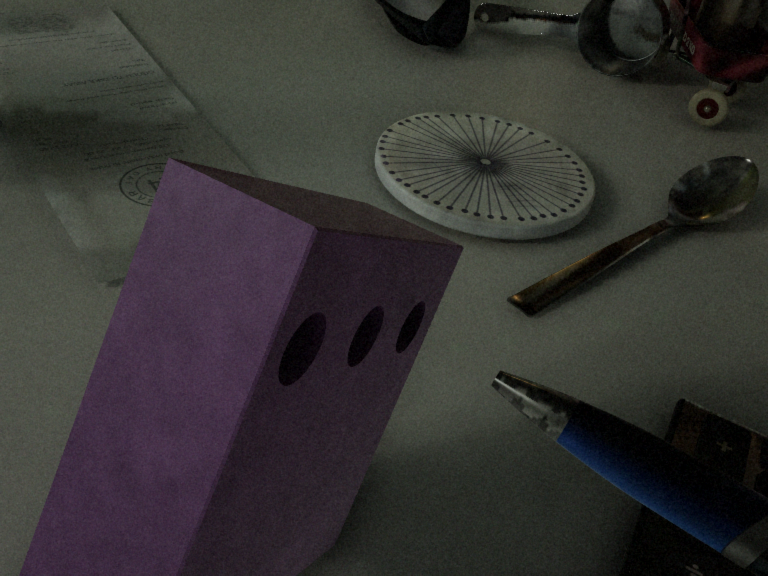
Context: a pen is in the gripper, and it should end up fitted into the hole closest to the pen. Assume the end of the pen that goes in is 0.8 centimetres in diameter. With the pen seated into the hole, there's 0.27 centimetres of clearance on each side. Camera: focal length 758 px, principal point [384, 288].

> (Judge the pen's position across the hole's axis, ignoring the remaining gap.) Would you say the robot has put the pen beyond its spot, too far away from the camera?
No
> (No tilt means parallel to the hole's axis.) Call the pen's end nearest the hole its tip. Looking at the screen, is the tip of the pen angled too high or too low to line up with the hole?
Too high
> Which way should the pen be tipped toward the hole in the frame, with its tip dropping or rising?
dropping
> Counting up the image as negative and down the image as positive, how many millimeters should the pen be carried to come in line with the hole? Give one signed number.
+4.1 mm
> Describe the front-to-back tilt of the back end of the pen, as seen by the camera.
Leaning away from the camera
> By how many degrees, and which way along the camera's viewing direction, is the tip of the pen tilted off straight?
4° toward the camera
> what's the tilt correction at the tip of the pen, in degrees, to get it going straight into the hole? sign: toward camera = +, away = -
-4°
